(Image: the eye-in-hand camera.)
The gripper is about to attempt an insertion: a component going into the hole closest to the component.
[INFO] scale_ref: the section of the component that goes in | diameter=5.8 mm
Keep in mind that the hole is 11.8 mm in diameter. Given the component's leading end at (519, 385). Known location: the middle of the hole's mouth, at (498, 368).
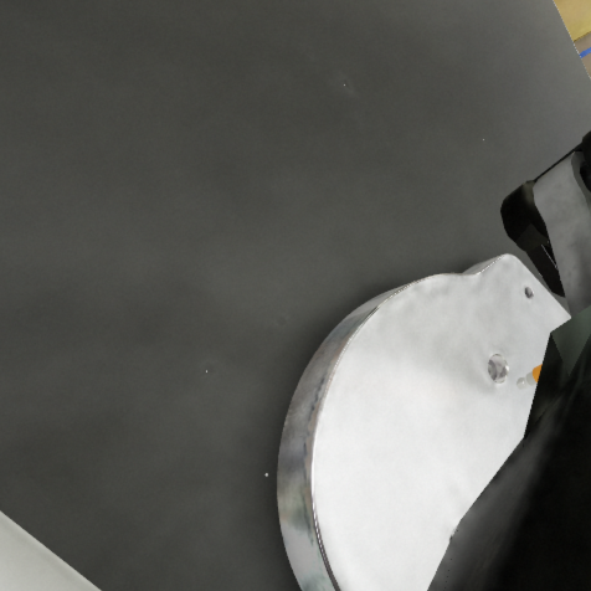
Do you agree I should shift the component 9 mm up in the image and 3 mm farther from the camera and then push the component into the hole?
Not yet. Swing the component's rear end 12° down in the image, pivoting on its leading end. Then make that move, and push it straight in.

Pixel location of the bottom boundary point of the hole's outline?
(500, 382)

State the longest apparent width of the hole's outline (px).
27

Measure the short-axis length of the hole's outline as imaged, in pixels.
18

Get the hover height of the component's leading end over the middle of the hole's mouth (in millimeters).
12

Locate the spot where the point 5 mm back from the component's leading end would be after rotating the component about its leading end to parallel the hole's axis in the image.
(528, 383)

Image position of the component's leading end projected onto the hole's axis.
(519, 363)

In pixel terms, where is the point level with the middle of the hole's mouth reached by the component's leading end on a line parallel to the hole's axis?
(498, 389)
